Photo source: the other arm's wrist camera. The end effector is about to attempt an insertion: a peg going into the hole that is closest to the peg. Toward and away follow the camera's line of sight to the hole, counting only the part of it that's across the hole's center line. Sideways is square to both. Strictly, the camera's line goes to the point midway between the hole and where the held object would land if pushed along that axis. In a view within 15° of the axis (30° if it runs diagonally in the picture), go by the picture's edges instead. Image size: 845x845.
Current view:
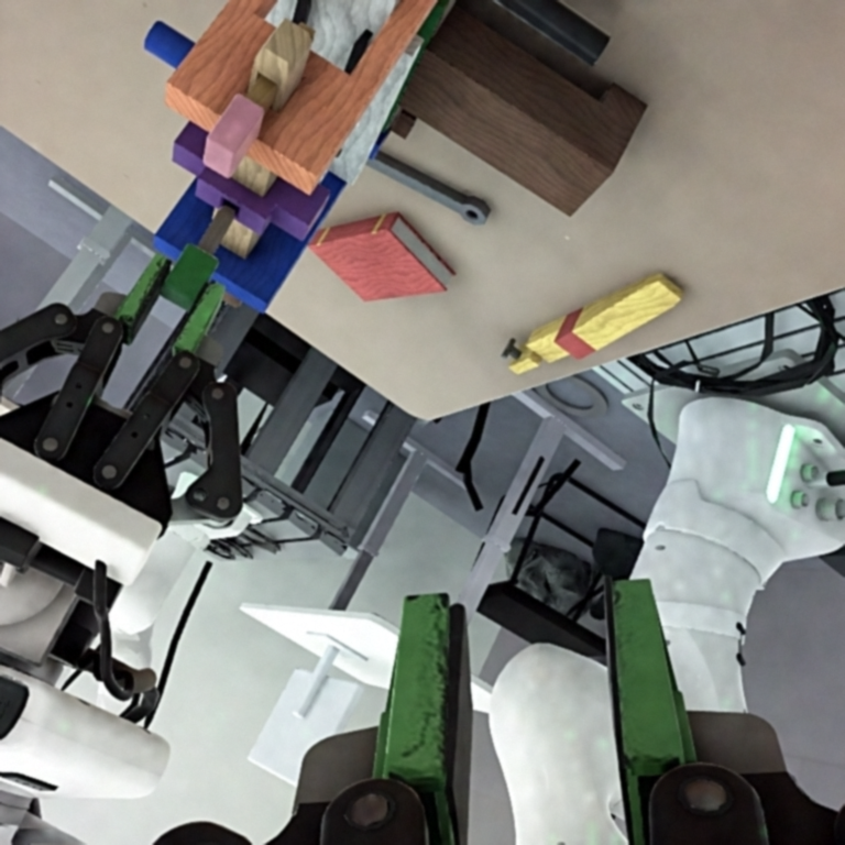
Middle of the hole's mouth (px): (229,207)

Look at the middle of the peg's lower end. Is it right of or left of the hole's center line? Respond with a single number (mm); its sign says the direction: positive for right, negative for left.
0.3

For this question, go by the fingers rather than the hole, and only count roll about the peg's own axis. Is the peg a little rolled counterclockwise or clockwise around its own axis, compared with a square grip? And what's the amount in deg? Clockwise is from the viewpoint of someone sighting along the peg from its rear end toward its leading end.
Hard to tell from this view: somewhere between 23° clockwise and 6° counterclockwise. A closer look or another angle would help.
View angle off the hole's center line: 65°
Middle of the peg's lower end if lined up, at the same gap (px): (226,212)

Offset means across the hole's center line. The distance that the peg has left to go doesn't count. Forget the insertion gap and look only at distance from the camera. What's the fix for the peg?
Move it away from the camera.

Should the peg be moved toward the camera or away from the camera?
away from the camera

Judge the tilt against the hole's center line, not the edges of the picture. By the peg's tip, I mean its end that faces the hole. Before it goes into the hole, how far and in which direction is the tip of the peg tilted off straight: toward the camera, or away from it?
4° away from the camera

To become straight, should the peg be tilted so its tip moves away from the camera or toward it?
It should be tilted so its tip moves toward the camera.
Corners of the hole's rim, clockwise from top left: (222,197), (239,208), (237,217), (220,206)

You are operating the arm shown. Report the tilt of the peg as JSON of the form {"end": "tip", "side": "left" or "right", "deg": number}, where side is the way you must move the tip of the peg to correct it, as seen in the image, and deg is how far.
{"end": "tip", "side": "right", "deg": 4}
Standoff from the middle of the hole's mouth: 3.4 mm
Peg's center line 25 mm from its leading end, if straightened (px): (200,250)
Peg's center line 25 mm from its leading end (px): (204,251)

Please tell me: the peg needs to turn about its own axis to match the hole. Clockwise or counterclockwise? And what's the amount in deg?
Hard to tell from this view: probably between 13° clockwise and 16° counterclockwise. I'd look again from closer, or from another side.
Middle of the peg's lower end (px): (229,209)
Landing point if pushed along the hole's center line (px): (232,204)

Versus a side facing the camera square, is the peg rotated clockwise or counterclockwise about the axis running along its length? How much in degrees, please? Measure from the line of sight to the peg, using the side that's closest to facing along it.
Hard to tell from this view: somewhere between 7° clockwise and 22° counterclockwise. I'd look again from closer, or from another side.
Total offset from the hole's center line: 4.4 mm
